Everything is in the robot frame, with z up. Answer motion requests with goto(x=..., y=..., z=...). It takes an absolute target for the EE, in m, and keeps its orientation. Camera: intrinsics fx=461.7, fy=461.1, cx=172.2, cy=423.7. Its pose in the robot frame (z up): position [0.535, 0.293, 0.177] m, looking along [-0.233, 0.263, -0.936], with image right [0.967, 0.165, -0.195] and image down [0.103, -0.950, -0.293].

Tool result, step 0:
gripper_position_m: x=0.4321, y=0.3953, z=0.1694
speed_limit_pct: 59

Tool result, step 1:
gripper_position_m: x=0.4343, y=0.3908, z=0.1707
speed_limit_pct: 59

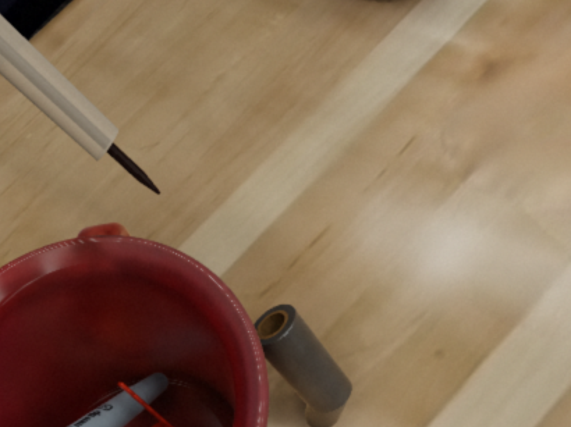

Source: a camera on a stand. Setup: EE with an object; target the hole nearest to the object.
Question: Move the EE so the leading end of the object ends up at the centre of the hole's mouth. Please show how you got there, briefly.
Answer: Now at x=0.4343, y=0.3908, z=0.1707
Move by x=0.0290, y=-0.0133, z=-0.0386
x: 0.4343 + 0.0290 = 0.4633
y: 0.3908 - 0.0133 = 0.3775
z: 0.1707 - 0.0386 = 0.1321
Answer: goto(x=0.4633, y=0.3775, z=0.1321)

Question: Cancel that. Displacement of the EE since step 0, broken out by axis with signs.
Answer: x=0.0022, y=-0.0045, z=0.0013

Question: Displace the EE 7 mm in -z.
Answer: goto(x=0.4343, y=0.3908, z=0.1637)
